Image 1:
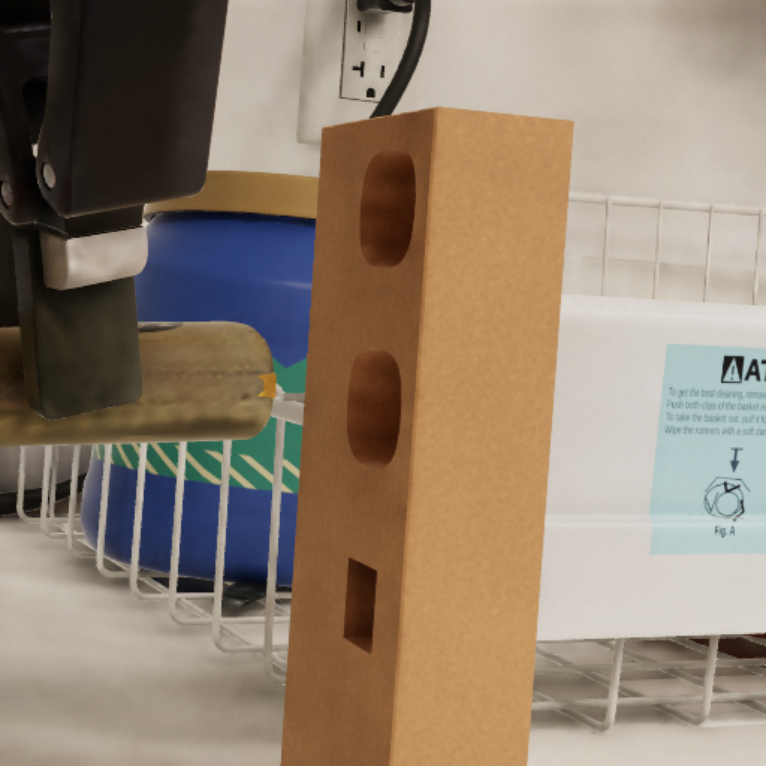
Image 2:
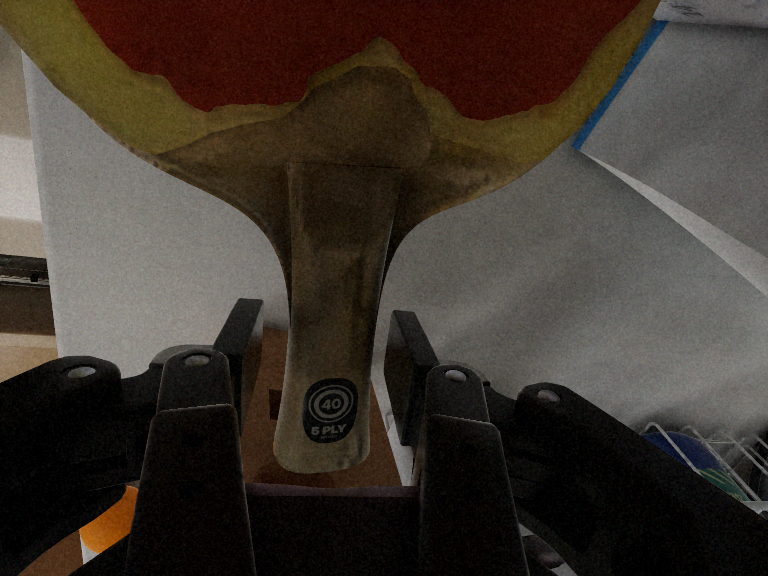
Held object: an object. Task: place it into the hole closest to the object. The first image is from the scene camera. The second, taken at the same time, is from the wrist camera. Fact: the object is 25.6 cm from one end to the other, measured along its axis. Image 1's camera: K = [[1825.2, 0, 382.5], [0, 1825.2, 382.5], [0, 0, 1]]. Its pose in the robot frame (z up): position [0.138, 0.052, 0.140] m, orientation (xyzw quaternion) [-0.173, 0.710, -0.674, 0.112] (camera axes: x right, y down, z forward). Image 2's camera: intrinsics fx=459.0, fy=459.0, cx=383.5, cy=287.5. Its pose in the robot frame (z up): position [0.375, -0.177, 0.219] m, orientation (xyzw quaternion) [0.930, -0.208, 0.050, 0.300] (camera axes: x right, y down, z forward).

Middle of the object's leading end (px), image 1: [236, 380]
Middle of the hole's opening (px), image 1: [373, 407]
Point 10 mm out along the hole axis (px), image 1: [331, 406]
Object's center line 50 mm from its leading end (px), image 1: [27, 386]
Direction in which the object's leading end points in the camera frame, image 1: [0.81, -0.03, 0.59]
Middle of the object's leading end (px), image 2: [321, 445]
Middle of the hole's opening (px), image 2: [296, 491]
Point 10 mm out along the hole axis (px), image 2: [304, 475]
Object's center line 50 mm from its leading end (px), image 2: [335, 330]
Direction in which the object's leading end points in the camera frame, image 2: [-0.15, 0.87, 0.48]
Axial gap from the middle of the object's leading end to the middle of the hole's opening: 33.6 mm
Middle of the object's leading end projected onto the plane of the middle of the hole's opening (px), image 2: [291, 502]
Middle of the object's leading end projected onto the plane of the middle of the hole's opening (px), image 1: [378, 386]

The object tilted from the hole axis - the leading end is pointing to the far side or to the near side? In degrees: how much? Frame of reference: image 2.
Far side, 5.0°

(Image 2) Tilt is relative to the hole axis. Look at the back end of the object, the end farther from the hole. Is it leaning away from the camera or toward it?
Toward it

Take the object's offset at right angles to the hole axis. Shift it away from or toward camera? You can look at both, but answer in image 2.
Away

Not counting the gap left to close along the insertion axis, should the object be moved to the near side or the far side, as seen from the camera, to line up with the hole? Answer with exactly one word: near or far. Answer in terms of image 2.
far

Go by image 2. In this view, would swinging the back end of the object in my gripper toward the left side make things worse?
Yes
